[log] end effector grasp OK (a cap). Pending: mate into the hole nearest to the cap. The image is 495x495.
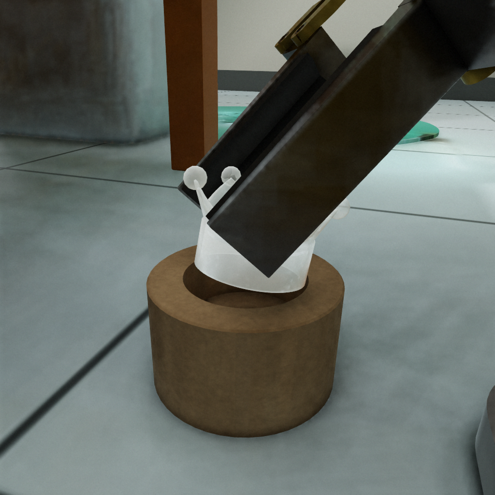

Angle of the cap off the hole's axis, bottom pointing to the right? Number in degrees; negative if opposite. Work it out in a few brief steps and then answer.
Bottom at [249, 271]
10 mm back along its center line: [255, 243]
If it were straight, that would be at [250, 244]
The difference has a component of 5.1 px to the right
At about 2.97 px/mm, that's 5.1 / 2.97 = 1.7 mm
Its upper end leans asin(1.7 / 10) = 10° that way, so its bottom points to the left
Answer: -10
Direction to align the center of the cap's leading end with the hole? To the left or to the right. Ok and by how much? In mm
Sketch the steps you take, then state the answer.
Bottom at [249, 271], hole at [245, 275]
Gap along the axis ≈ 5.0 mm
Pushed straight in, it lands at [249, 284]
Its miss has a component of 4.0 px to the right
Scale that way ≈ 2.81 px/mm
Offset = 4.0 / 2.81 = 1.4 mm
Answer: Left, 1.4 mm
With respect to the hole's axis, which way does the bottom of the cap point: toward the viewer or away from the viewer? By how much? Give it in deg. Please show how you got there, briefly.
If it were straight, the cap would be seen about 64° from end-on
It's seen about 72° from end-on
Its upper end leans 72 - 64 = 8° away from the viewer, so its bottom points toward the viewer
Answer: Toward, 8°
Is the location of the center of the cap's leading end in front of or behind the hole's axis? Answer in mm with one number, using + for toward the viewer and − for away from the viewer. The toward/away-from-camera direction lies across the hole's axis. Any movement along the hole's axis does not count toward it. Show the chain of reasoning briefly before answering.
Bottom at [249, 271], hole at [245, 275]
Gap along the axis ≈ 5.0 mm
Pushed straight in, it lands at [249, 284]
Its miss has a component of 8.2 px toward the viewer
Scale that way ≈ 1.3 px/mm
Offset = 8.2 / 1.3 = 6.3 mm
Answer: 6.3
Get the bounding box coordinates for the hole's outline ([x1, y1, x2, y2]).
[182, 250, 308, 308]
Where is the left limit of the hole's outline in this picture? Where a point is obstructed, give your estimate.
[183, 274]
